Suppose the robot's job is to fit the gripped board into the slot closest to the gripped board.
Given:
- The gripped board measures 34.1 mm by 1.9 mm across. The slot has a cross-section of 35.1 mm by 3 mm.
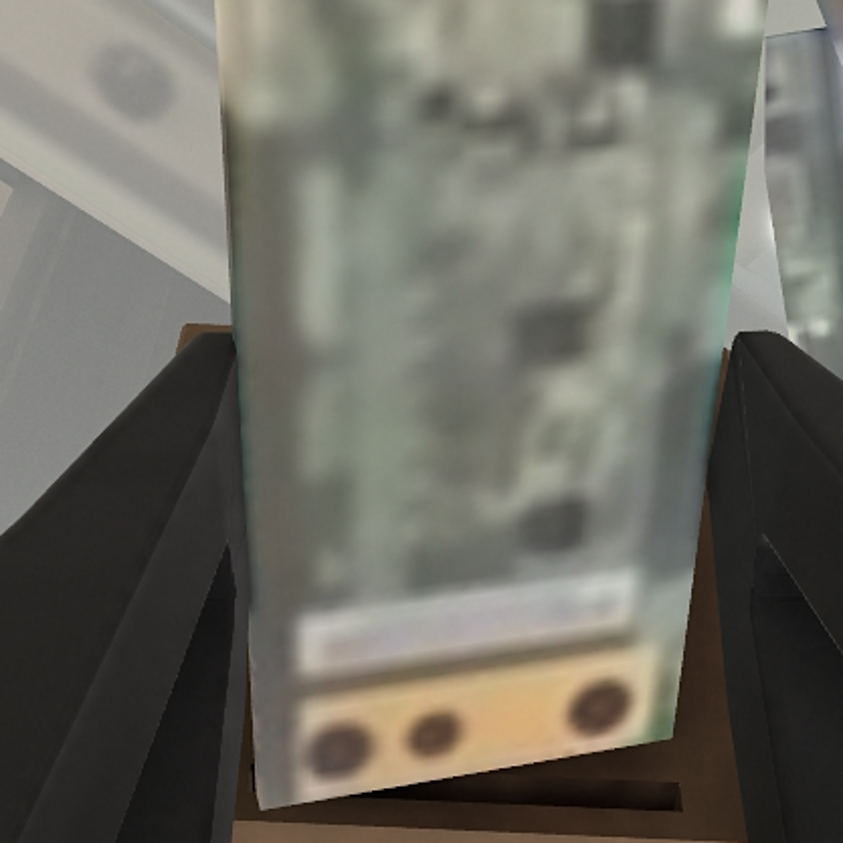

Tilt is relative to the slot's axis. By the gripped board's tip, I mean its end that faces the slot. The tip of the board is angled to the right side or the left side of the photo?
It is angled to the right side.
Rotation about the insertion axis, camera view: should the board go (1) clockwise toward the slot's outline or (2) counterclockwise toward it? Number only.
1
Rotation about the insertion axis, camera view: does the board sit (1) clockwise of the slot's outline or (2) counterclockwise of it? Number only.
2
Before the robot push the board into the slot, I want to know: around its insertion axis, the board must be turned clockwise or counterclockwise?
Clockwise
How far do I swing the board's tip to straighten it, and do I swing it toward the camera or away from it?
10°, away from the camera
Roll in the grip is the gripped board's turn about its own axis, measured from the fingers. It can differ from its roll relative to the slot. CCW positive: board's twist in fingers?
+14°
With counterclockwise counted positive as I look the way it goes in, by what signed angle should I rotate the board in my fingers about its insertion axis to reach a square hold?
-14°
